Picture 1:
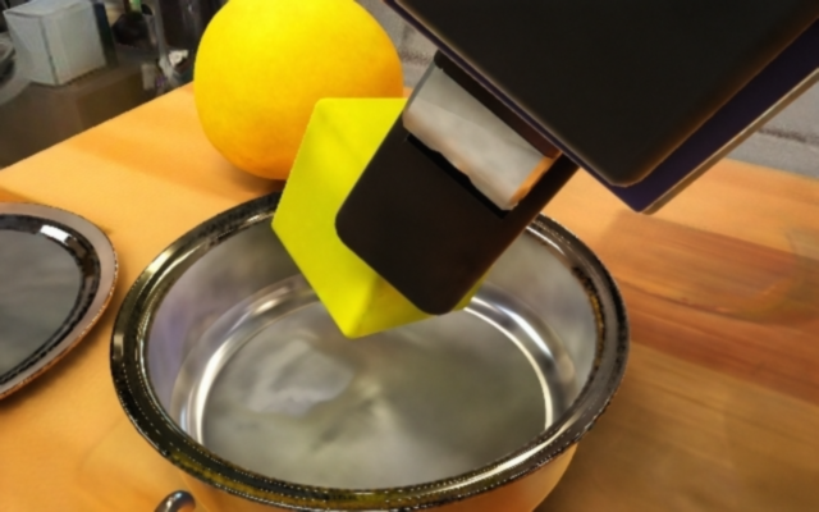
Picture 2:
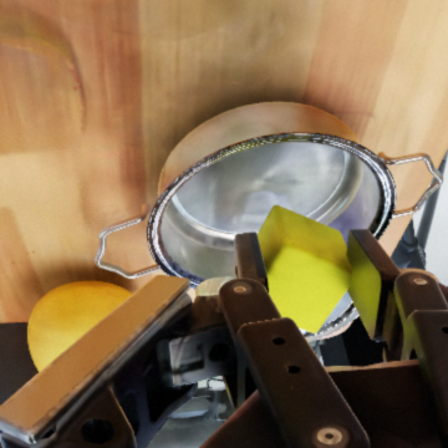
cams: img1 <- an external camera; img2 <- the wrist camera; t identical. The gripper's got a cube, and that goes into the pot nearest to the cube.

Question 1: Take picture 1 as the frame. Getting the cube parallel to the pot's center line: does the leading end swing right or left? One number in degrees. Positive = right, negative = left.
+23
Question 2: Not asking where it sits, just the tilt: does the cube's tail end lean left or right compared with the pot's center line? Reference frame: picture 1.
right
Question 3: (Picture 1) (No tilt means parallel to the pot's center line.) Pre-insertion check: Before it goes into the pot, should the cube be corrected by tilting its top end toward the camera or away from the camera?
Its top end should be tilted 7° away from the camera.
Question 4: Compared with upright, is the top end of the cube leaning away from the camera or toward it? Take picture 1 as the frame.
toward
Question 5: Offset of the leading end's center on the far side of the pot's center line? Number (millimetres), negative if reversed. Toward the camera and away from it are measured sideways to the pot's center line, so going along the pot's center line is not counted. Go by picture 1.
-4.0
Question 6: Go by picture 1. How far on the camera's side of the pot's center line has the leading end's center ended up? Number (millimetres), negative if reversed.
+4.0
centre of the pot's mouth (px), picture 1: x=372, y=297
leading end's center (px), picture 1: x=368, y=269
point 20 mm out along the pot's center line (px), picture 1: x=368, y=213
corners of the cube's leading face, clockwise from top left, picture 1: x=266, y=226, x=387, y=210, x=467, y=311, x=345, y=344
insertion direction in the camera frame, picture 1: [0.01, 0.82, 0.57]
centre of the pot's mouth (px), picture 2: x=275, y=230
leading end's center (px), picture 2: x=290, y=247
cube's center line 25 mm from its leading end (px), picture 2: x=299, y=285
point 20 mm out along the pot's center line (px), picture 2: x=285, y=272
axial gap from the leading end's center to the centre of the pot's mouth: 10.0 mm
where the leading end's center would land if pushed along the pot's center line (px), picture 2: x=284, y=227
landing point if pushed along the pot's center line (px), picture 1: x=371, y=310
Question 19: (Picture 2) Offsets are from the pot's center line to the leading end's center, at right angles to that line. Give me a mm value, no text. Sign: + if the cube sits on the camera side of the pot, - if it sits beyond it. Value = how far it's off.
0.7
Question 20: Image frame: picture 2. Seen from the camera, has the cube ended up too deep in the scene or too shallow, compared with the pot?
Too shallow
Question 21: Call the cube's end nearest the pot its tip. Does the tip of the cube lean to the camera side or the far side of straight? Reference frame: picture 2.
It leans to the far side, by 24°.
